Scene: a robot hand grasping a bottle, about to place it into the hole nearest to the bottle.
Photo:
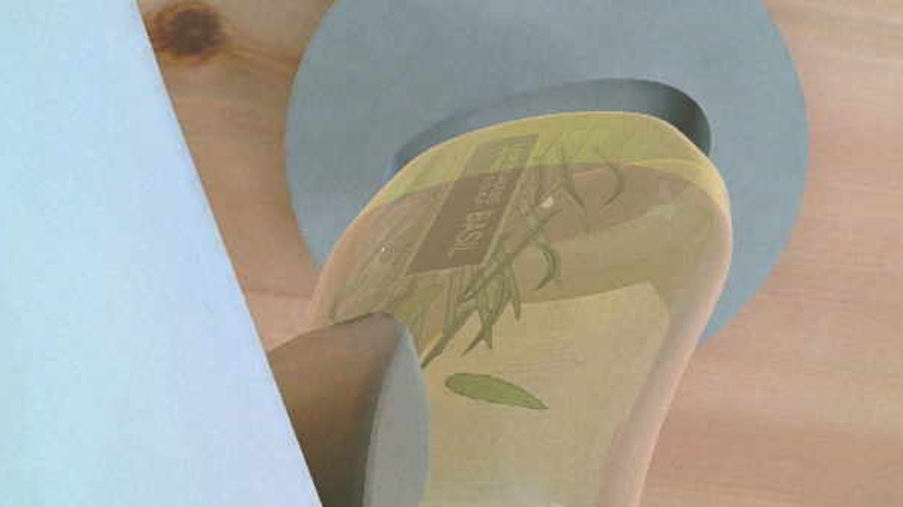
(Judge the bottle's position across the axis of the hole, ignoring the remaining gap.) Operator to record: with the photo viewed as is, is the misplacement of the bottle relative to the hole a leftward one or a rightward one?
Rightward
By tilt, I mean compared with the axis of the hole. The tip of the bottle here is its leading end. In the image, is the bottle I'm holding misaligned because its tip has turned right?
Yes
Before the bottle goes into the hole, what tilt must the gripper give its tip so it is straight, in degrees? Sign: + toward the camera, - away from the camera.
-3°
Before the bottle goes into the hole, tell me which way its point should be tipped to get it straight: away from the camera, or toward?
Away
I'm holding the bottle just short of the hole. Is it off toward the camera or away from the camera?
It's off toward the camera.
